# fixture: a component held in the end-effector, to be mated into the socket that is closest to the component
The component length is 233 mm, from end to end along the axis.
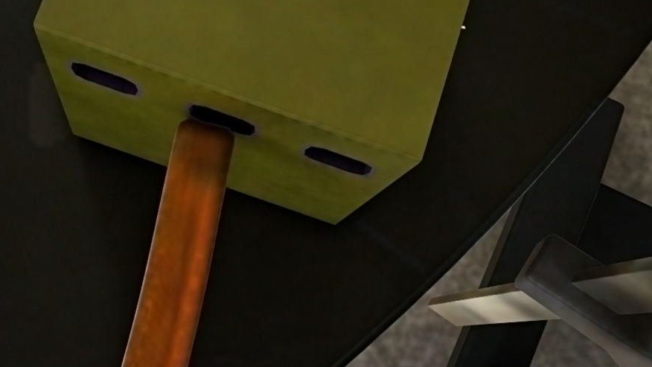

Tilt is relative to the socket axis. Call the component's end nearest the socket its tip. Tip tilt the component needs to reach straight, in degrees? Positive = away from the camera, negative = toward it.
-2.8°
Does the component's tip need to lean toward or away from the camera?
It needs to lean toward the camera.
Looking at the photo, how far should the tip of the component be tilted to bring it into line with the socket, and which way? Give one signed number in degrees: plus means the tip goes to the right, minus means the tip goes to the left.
6.4°
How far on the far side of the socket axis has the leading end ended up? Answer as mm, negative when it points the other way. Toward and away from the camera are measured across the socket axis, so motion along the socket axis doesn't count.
2.5
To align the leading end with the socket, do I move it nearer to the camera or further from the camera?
nearer
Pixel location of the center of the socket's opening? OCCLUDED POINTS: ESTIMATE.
(222, 120)
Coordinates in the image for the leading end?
(207, 125)
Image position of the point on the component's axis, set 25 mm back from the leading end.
(172, 277)
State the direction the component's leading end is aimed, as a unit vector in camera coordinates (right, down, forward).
[0.19, -0.95, 0.26]
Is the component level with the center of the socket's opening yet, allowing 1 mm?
yes
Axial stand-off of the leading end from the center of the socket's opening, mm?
0.9 mm
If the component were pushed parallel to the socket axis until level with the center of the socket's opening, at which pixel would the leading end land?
(209, 120)
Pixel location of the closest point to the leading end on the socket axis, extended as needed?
(220, 125)
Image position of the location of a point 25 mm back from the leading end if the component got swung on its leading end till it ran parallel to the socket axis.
(154, 273)
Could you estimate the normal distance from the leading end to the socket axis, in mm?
3.1 mm
